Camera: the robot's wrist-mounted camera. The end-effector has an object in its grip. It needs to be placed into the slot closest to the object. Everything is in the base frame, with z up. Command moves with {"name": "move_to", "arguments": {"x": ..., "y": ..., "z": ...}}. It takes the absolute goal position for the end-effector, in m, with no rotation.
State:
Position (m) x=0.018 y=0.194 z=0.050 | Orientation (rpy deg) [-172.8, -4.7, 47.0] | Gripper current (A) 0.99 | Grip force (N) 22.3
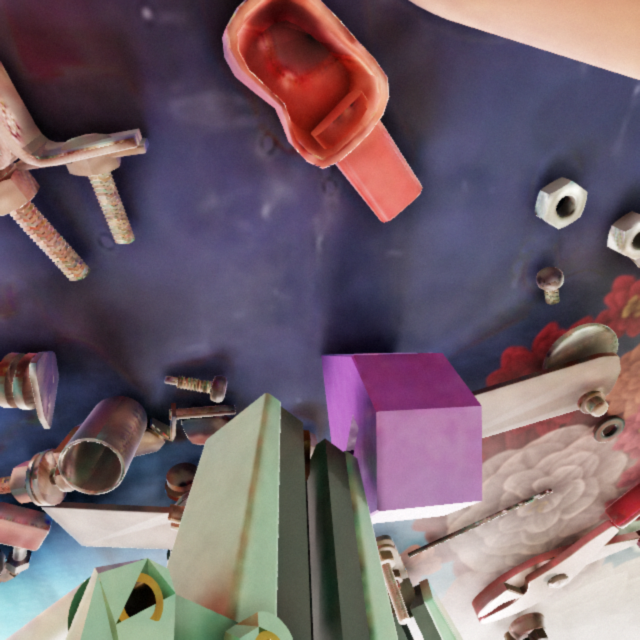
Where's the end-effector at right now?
x=0.018 y=0.194 z=0.050
